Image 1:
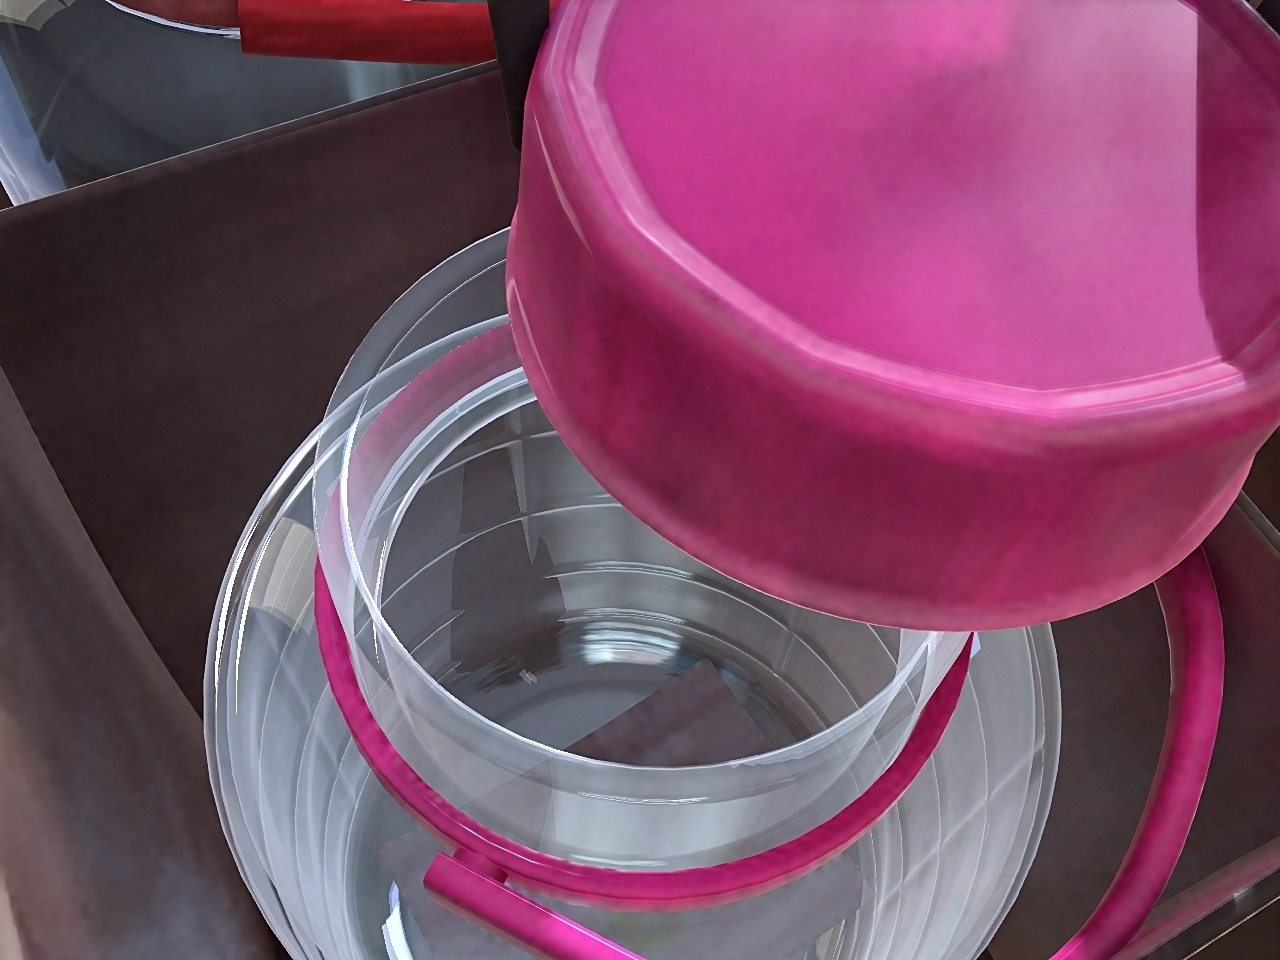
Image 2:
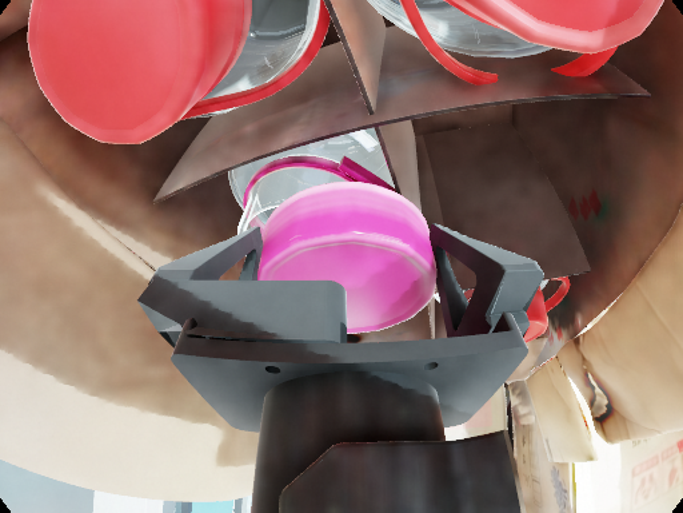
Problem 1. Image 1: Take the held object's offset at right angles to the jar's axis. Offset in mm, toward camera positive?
-29 mm

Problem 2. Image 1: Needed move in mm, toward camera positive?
29 mm

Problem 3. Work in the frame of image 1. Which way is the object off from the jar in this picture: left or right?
right

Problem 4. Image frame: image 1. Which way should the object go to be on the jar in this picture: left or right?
left

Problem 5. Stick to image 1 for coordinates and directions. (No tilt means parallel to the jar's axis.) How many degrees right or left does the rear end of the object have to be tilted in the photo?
2.7° left.

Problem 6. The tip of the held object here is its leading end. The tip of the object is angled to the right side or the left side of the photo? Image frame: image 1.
It is angled to the left side.

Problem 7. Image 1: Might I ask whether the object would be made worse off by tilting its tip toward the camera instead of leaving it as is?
Yes

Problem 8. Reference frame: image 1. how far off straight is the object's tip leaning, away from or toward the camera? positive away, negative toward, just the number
-6.0°

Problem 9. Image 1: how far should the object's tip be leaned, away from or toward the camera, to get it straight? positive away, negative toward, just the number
+6.0°
